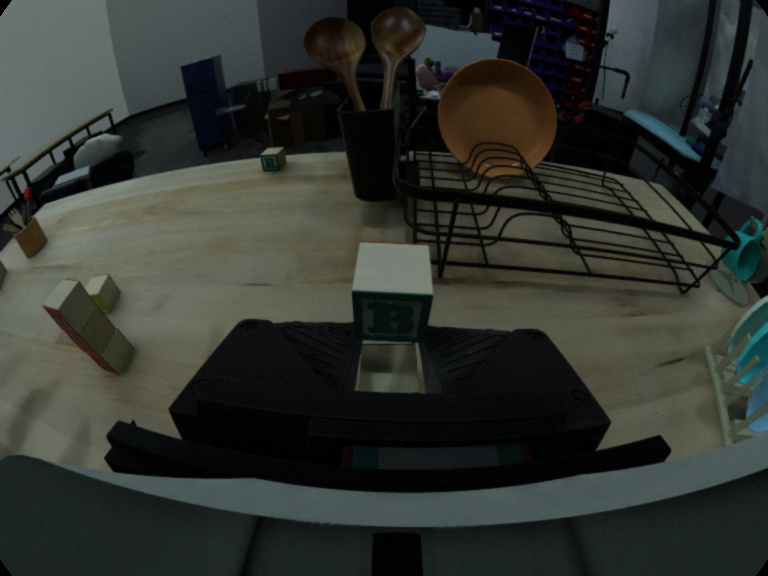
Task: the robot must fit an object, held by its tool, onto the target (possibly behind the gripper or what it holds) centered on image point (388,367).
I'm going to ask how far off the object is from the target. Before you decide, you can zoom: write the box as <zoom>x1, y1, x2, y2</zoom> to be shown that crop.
<zoom>280, 190, 480, 390</zoom>
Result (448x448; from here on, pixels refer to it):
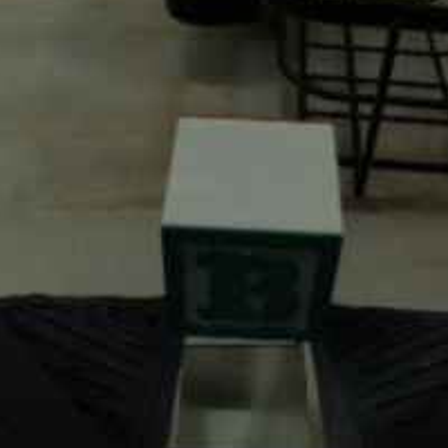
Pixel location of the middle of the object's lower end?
(248, 279)
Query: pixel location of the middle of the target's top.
(243, 398)
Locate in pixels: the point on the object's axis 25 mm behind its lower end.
(253, 186)
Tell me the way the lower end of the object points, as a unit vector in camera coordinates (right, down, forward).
[-0.02, 0.71, 0.71]
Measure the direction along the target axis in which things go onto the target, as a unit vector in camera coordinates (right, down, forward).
[0.00, 0.70, 0.71]
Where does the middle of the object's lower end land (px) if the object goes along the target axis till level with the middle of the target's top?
(246, 363)
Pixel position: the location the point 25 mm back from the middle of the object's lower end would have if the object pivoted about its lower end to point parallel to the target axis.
(249, 187)
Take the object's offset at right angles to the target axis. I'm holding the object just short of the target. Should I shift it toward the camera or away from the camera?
I should shift it toward the camera.
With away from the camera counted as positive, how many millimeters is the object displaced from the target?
9.5 mm
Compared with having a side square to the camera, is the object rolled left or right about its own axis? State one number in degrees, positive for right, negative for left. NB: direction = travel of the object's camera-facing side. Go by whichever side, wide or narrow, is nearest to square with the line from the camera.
1
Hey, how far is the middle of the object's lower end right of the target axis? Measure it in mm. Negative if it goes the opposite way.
0.4
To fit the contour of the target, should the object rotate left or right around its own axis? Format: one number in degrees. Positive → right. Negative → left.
3
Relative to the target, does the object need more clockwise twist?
No.
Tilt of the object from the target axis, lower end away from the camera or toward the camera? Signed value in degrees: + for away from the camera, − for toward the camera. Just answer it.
-1
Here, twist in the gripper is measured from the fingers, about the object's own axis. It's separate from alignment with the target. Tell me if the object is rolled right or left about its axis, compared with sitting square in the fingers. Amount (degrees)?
Left, 1°
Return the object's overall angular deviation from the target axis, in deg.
2°
